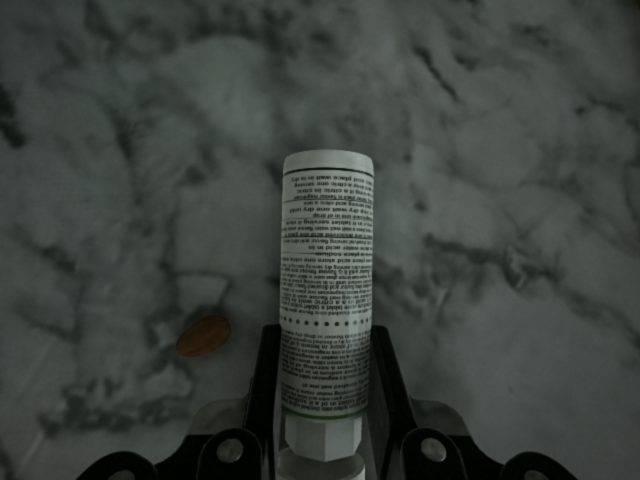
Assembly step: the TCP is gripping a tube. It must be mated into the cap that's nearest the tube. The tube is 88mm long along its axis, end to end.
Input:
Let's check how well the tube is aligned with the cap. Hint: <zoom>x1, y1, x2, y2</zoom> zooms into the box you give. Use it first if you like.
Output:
<zoom>130, 90, 520, 480</zoom>
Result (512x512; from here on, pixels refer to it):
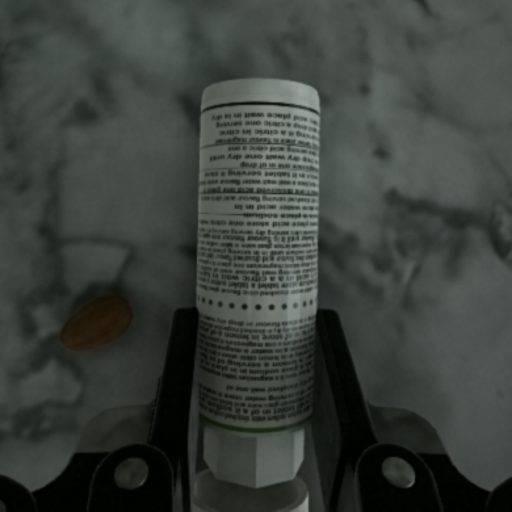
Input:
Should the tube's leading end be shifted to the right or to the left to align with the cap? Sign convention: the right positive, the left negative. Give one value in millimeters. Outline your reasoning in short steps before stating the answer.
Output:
Leading end at [253, 459], cap at [246, 487]
Gap along the axis ≈ 6.0 mm
Pushed straight in, it lands at [253, 486]
Its miss has a component of 6.5 px to the right
Scale that way ≈ 4.24 px/mm
Offset = 6.5 / 4.24 = 1.5 mm
=> -1.5
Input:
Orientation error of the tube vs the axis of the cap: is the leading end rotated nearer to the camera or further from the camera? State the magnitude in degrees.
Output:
further, 7°
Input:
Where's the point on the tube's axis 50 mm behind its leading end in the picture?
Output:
[257, 248]
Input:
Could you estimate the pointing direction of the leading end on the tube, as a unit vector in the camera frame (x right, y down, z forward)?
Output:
[-0.02, 1.00, -0.03]
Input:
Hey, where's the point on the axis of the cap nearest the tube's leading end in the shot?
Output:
[247, 459]
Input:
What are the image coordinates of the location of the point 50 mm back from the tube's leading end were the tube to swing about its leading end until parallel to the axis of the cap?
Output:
[256, 248]
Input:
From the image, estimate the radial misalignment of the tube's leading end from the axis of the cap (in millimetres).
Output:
1.6 mm
